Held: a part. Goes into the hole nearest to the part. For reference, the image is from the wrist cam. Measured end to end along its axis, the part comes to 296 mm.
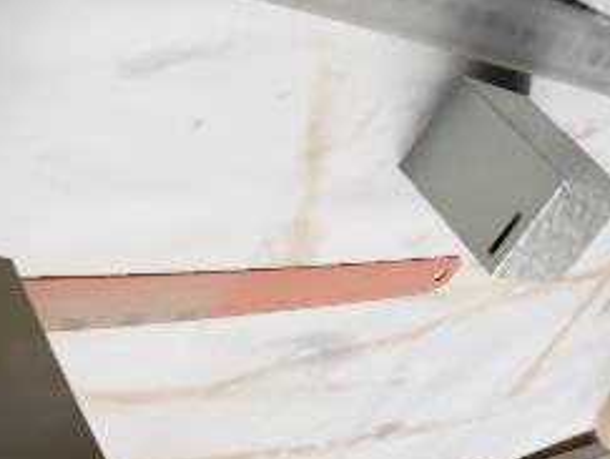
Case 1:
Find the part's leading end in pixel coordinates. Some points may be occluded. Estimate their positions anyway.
(453, 273)
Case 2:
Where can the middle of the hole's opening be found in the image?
(504, 234)
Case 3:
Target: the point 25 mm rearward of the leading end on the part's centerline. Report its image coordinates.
(400, 278)
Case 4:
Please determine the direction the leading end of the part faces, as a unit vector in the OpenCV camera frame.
[0.63, 0.12, 0.77]
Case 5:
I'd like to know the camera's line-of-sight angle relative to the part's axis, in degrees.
30
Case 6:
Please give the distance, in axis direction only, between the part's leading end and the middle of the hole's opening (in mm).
30.5
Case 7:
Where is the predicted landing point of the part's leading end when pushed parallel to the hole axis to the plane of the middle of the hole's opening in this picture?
(519, 278)
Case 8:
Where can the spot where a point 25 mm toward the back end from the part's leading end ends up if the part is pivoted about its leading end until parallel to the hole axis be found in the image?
(388, 267)
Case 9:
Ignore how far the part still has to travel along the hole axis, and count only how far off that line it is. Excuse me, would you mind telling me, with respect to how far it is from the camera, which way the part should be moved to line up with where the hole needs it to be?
Farther from the camera
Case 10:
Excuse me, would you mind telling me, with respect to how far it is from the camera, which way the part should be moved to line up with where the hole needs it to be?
Farther from the camera
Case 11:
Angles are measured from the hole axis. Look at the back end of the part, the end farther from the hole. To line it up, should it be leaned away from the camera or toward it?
Away
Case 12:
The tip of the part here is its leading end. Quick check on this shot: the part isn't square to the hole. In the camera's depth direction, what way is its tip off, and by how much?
Away from the camera, 9°
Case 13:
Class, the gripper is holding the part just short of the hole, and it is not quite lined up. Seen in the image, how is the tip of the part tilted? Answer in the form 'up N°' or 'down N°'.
up 5°
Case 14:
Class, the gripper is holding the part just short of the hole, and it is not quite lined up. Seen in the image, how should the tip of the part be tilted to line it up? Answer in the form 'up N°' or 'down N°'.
down 5°
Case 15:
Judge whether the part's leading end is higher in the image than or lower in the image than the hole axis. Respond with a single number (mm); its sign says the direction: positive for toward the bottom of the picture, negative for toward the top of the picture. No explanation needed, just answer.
+11.9
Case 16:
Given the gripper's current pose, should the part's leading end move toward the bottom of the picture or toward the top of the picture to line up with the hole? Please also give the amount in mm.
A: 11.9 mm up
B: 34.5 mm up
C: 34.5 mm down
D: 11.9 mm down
A
